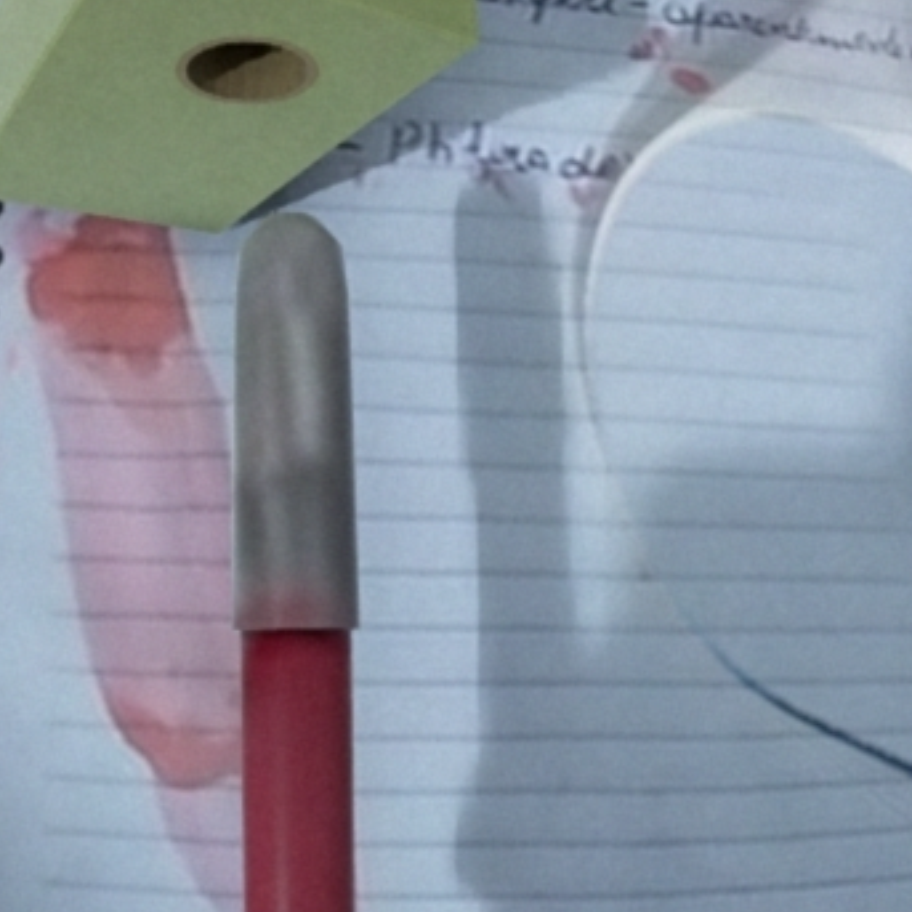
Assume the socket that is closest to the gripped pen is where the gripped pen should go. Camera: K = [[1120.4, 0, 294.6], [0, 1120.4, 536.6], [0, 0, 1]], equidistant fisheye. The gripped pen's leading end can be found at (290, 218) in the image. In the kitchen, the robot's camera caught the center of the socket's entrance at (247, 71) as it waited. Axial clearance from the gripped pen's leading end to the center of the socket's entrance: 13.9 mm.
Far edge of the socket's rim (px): (248, 100)
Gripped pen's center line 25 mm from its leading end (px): (293, 464)
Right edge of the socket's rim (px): (309, 72)
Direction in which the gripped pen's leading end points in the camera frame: [-0.01, -0.99, 0.13]
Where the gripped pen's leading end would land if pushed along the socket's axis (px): (290, 96)

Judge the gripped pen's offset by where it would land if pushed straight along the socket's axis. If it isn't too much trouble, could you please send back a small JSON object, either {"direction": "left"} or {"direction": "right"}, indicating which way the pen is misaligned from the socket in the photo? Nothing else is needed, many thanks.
{"direction": "right"}

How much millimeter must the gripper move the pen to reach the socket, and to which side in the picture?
4.4 mm to the left

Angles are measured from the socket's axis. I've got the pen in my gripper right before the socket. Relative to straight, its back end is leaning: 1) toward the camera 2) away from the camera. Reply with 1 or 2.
1

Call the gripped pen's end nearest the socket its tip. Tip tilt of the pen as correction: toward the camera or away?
As correction, the tip should be tilted 2° toward the camera.

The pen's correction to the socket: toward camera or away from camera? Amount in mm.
Toward camera, 5.2 mm.

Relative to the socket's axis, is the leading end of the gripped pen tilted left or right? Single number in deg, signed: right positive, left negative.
-1

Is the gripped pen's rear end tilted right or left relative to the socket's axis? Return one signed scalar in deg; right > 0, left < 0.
1
